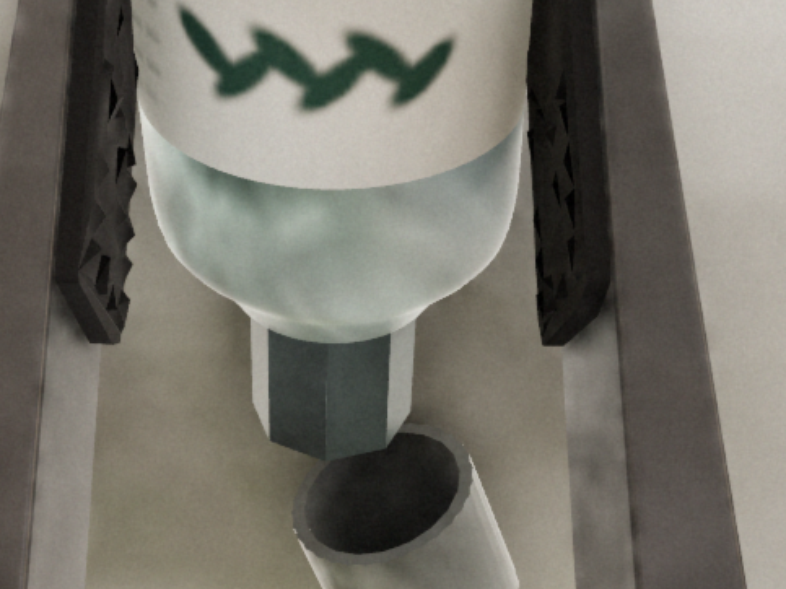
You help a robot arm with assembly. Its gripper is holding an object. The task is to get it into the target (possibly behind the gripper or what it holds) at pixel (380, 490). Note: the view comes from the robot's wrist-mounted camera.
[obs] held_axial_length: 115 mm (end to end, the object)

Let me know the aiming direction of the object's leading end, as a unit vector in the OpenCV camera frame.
[0.02, 0.86, 0.50]
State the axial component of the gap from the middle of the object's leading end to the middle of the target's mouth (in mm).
14.9 mm
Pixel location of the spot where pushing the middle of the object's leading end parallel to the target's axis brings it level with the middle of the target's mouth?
[369, 491]
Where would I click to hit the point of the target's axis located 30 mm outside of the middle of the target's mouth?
[301, 312]
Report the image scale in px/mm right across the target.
7.7
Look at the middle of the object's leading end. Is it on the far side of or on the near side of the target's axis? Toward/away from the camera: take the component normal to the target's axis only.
Far side
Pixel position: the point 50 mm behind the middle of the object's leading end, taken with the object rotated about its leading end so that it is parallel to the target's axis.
[176, 65]
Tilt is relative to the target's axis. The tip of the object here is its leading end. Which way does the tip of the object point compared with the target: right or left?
Left
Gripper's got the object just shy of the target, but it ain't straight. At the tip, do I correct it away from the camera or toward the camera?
Toward
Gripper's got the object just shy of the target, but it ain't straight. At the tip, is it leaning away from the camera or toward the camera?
Away
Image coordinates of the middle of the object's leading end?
[331, 406]
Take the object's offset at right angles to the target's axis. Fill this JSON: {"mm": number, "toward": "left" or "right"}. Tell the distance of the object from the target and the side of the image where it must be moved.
{"mm": 1.4, "toward": "right"}
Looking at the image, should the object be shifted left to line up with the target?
No
